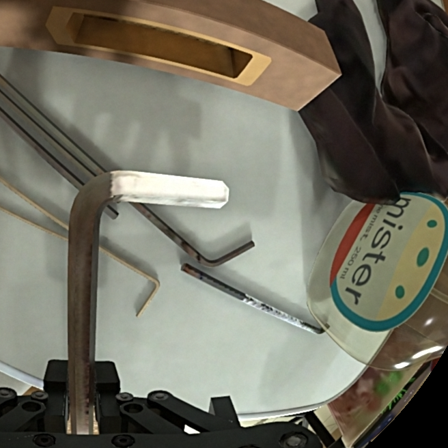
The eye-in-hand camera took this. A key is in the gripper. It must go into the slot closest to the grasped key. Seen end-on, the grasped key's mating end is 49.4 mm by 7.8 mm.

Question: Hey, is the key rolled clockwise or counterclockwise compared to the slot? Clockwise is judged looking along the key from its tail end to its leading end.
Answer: clockwise

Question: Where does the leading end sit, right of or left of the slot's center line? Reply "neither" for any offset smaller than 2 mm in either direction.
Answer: right

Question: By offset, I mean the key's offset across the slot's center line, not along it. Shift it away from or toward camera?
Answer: Toward

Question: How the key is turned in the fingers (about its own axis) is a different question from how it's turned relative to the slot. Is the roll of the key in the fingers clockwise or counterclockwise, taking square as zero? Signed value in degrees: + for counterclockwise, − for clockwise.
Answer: -3

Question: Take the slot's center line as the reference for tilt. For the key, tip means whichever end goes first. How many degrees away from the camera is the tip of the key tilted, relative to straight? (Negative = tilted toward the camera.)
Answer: -15°

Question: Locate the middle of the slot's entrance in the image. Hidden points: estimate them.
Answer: [159, 43]

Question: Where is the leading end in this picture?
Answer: [155, 172]

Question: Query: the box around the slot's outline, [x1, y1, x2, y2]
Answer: [65, 14, 252, 77]

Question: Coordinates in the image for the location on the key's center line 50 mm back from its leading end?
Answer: [145, 323]

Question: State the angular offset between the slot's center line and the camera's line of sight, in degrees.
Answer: 44°

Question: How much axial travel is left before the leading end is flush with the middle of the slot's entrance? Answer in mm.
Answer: 29 mm

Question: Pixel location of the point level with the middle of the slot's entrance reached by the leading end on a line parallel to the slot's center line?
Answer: [163, 92]

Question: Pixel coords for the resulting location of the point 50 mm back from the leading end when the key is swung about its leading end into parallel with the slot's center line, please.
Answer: [129, 338]
